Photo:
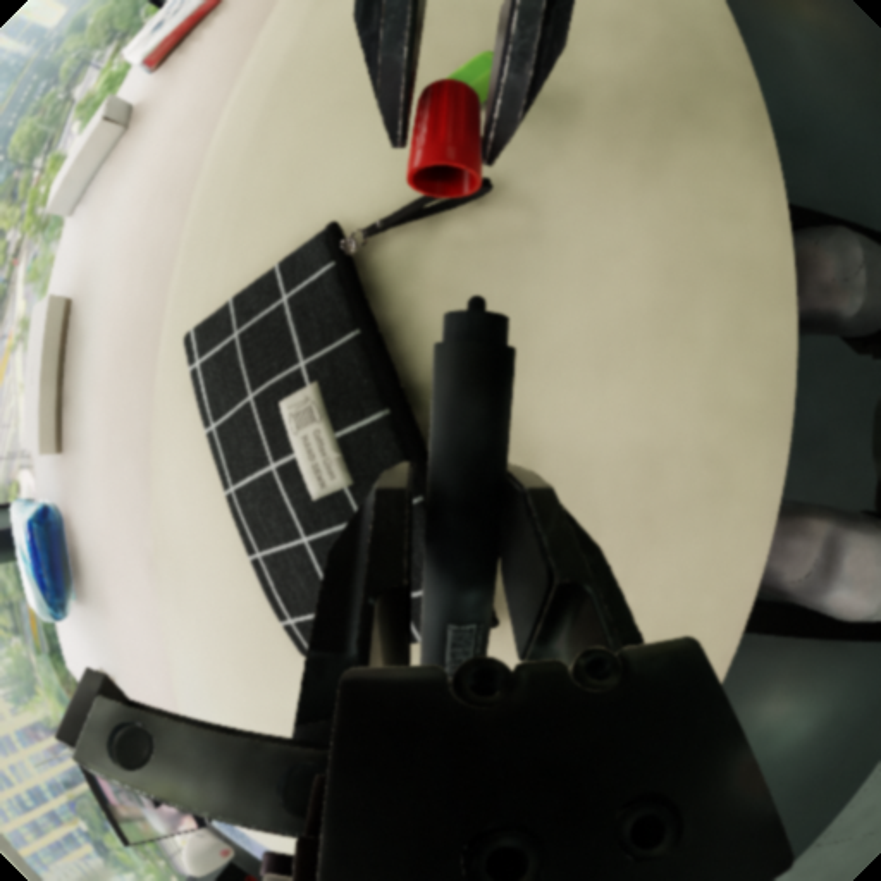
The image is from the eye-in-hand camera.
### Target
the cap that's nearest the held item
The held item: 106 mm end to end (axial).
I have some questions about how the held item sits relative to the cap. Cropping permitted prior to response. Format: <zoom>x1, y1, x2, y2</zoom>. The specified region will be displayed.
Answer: <zoom>260, 90, 710, 540</zoom>
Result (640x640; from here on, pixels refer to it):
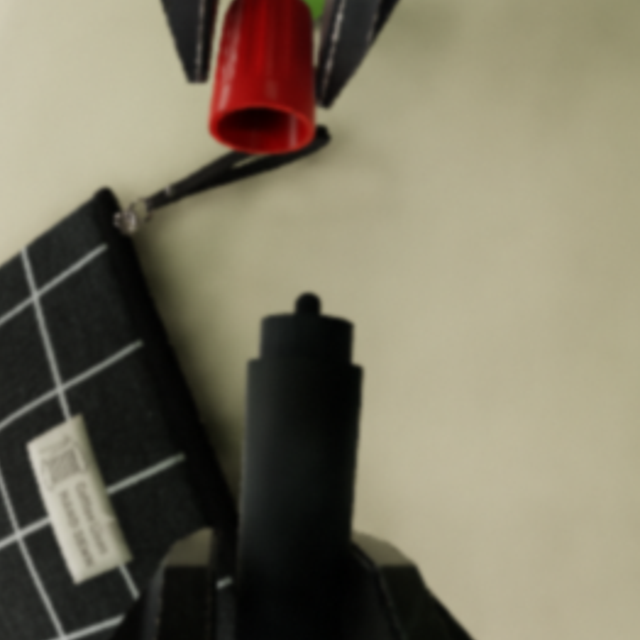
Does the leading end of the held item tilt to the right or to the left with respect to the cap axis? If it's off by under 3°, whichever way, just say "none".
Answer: none
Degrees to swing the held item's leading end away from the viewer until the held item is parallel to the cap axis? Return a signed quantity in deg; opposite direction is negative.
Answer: 2
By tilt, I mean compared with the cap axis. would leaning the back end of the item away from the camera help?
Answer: no
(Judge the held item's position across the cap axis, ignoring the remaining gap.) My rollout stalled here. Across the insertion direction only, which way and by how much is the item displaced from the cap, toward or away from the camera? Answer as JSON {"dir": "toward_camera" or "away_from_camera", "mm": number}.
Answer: {"dir": "toward_camera", "mm": 2.8}
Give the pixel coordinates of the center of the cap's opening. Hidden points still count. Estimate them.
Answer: (261, 130)
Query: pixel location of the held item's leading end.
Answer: (308, 292)
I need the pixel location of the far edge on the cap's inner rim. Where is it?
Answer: (262, 151)
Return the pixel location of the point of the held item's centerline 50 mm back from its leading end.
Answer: (291, 593)
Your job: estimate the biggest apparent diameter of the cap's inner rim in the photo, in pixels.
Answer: 91 px
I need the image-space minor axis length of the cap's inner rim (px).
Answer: 44 px
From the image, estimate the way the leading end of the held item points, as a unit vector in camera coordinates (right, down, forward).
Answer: [0.05, -0.99, -0.11]
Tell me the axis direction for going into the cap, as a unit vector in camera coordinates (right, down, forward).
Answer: [0.05, -1.00, -0.08]
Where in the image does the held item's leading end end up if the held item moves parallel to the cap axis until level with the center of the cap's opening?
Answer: (314, 125)
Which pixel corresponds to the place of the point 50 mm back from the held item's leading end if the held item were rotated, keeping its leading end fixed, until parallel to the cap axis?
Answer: (291, 595)
